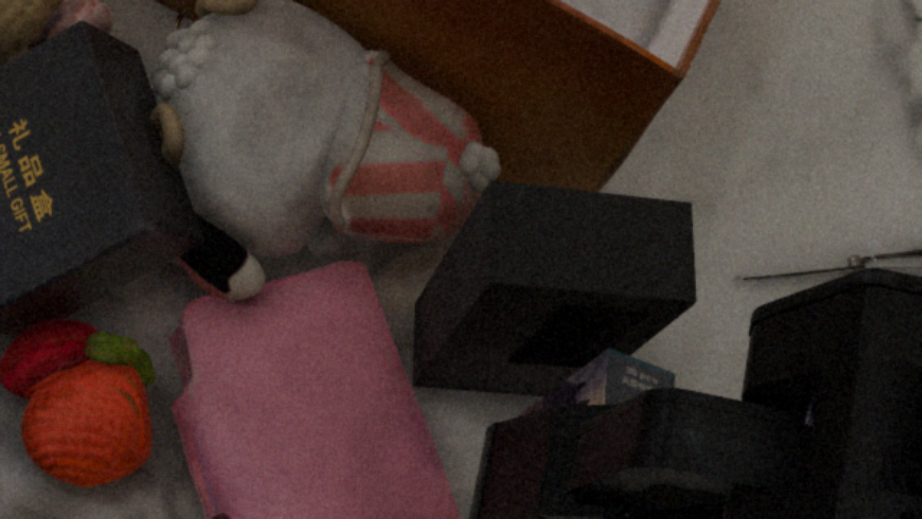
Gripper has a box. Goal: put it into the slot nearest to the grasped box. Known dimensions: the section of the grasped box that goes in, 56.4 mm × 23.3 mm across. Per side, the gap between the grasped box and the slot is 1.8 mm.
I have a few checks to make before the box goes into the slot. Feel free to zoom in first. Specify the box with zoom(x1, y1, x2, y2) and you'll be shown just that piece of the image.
zoom(400, 169, 750, 519)
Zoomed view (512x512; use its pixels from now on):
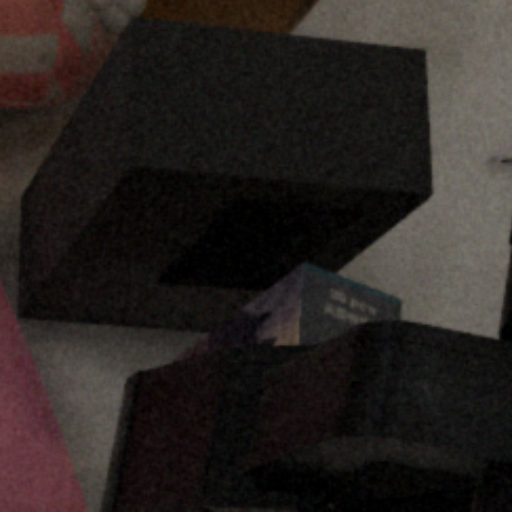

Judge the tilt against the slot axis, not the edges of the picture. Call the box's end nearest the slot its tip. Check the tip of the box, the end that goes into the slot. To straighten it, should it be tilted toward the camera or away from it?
Toward the camera

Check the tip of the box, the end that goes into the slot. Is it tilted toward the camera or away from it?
Away from it

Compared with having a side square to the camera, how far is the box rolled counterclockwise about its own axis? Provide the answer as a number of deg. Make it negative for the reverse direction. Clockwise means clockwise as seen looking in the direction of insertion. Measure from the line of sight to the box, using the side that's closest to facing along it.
-29

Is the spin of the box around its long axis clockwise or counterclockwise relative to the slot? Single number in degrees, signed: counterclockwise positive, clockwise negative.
-13

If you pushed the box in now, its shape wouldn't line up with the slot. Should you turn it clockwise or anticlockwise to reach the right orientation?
Turn it anticlockwise.

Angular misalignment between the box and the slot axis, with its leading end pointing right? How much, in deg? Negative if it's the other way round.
5

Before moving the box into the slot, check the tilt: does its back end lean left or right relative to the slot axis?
left
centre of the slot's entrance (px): (254, 248)
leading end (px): (279, 331)
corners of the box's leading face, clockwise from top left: (165, 362), (303, 258), (403, 297), (257, 395)
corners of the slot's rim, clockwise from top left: (235, 198), (365, 210), (270, 291), (156, 282)
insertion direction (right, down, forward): [0.02, -0.93, 0.36]
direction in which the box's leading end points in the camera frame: [0.13, -0.82, 0.56]
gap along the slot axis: 17.9 mm
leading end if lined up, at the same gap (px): (255, 331)
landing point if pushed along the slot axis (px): (277, 248)
